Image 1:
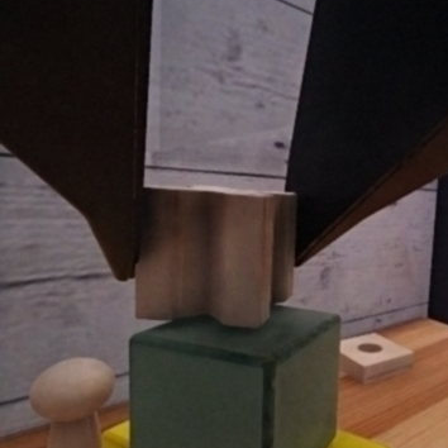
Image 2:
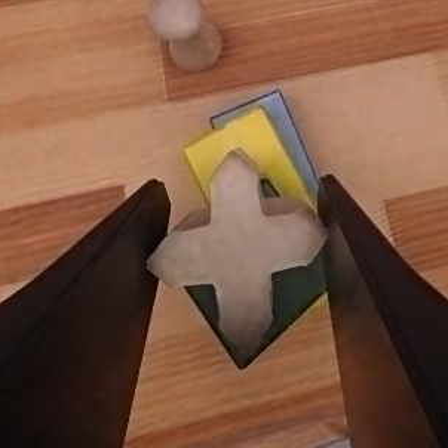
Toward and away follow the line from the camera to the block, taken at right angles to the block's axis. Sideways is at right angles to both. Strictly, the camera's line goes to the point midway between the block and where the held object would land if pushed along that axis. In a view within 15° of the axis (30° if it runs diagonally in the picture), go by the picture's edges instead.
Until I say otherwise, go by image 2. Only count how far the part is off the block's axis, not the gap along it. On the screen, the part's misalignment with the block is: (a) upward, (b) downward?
(a) upward

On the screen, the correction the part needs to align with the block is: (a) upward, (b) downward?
(b) downward

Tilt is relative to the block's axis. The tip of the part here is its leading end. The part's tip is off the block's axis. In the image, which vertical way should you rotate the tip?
Down

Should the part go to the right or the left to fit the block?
It should go to the right.

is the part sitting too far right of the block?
no

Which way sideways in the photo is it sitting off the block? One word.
left

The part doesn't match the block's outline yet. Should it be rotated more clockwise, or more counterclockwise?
It should be rotated more clockwise.

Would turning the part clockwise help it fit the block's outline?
Yes.
